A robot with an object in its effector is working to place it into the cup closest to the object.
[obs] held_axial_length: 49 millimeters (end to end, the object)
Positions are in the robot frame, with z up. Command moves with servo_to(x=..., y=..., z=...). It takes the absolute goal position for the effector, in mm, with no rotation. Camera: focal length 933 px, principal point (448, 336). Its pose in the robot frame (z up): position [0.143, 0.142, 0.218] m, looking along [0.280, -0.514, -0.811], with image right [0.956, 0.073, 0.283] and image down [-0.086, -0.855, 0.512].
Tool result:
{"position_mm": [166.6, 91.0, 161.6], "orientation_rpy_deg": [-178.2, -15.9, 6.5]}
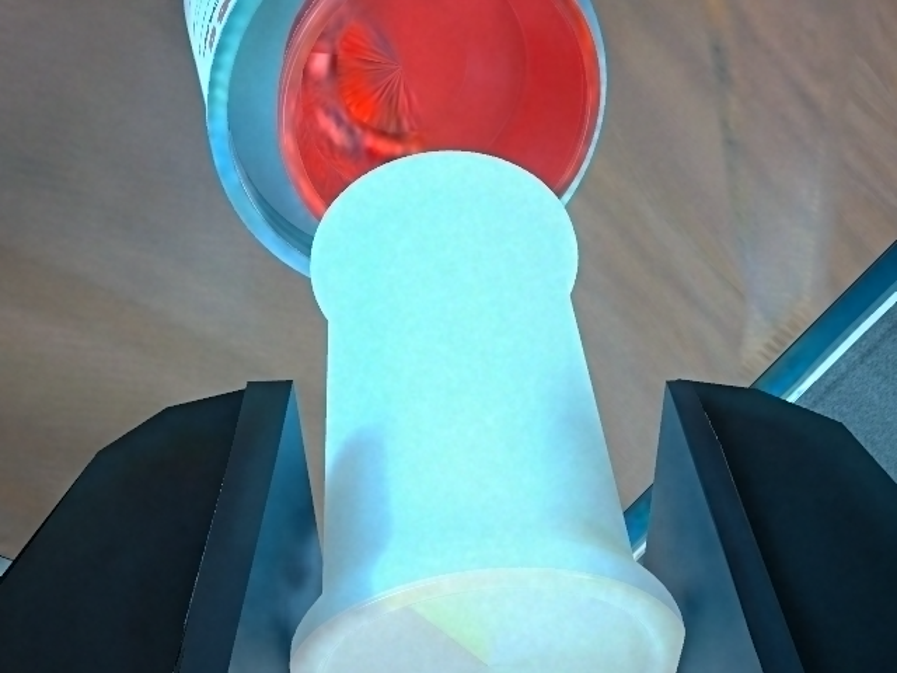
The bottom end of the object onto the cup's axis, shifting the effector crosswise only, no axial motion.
servo_to(x=176.8, y=95.8, z=161.6)

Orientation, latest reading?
[-178.2, -15.9, 6.5]
